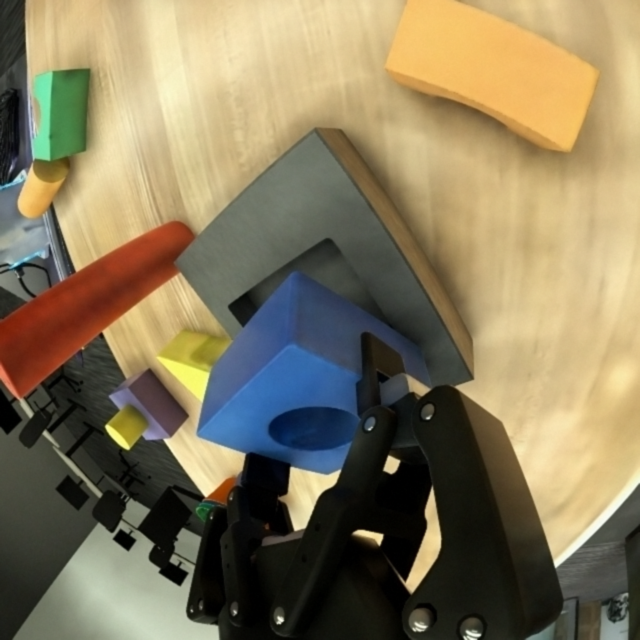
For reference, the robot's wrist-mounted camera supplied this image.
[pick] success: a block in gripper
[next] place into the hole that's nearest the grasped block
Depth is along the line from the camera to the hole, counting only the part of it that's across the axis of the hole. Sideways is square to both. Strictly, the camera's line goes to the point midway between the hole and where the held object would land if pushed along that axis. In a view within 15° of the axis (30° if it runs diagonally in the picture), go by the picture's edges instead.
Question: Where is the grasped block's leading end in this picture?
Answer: (313, 361)

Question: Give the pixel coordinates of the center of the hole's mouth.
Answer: (315, 335)

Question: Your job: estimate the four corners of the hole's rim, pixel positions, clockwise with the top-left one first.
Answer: (225, 306), (329, 234), (419, 368), (306, 404)

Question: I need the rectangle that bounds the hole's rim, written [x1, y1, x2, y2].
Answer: [225, 234, 419, 404]

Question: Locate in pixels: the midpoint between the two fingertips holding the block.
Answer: (319, 380)

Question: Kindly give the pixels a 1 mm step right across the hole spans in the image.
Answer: 1.9

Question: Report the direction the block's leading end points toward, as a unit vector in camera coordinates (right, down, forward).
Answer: [-0.03, -0.67, 0.74]

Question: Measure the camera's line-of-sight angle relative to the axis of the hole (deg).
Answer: 41°

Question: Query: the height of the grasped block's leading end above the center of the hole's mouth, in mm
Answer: 19.9 mm

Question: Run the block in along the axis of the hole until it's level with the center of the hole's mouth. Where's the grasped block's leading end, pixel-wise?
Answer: (327, 338)

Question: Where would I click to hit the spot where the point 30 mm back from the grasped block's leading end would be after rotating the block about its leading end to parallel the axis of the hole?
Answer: (287, 404)

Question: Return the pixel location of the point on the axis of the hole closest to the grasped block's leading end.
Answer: (301, 358)

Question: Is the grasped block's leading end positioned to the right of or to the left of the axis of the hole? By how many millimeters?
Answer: right, 6.0 mm

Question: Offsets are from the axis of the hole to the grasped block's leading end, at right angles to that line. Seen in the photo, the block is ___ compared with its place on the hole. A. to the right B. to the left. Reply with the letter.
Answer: A

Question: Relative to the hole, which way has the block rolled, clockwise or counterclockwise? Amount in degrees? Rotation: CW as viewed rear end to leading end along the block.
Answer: counterclockwise, 12°

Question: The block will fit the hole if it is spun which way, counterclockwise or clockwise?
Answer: clockwise

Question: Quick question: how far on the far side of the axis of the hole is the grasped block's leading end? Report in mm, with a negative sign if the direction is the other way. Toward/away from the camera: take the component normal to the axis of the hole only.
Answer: -2.9

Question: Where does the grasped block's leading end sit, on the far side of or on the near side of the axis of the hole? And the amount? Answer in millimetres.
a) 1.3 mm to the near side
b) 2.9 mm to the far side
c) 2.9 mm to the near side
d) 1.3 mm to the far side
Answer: c

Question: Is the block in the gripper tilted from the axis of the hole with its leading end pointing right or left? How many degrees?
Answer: left, 24°

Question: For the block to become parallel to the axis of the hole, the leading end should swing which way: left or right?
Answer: right
